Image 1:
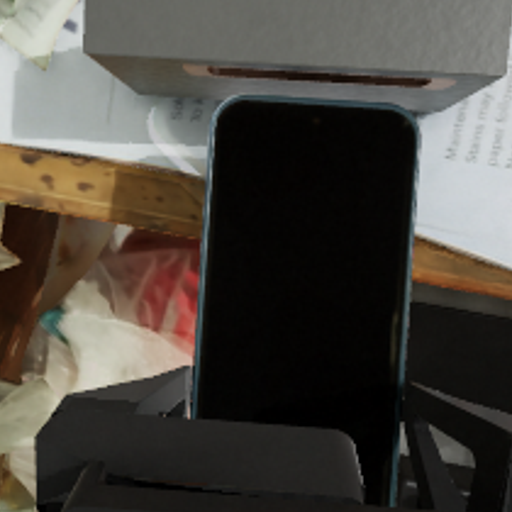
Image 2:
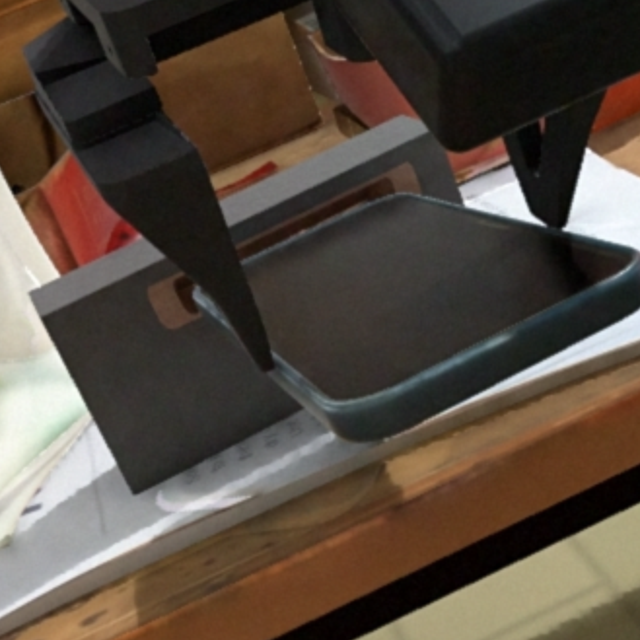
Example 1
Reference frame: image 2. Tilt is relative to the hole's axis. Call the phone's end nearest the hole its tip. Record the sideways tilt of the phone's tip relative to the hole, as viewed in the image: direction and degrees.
Right, 2°

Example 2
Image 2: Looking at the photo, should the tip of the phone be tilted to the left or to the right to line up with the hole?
To the left.

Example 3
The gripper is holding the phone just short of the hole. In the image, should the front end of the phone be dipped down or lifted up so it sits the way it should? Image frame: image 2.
up

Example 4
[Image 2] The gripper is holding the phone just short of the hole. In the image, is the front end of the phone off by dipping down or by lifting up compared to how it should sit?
down

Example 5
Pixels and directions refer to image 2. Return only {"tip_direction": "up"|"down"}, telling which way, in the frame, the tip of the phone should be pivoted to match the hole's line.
{"tip_direction": "up"}
